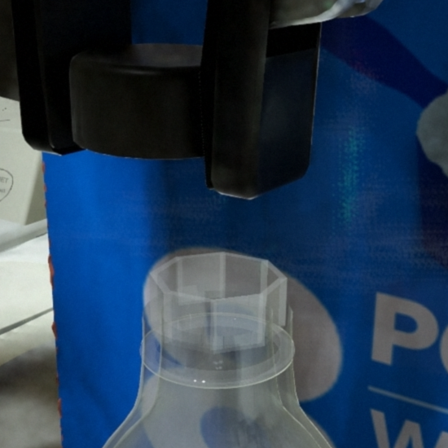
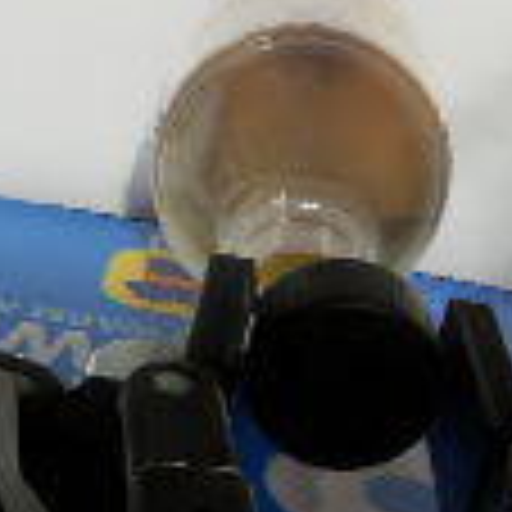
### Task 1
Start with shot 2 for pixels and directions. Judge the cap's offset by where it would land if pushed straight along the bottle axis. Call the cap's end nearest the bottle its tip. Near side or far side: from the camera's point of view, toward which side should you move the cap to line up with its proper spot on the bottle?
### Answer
Far side
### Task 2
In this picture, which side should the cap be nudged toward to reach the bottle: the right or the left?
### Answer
It should be nudged toward the left.
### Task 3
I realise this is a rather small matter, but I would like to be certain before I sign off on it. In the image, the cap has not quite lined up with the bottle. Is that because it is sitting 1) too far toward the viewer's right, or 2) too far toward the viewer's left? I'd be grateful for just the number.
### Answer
1
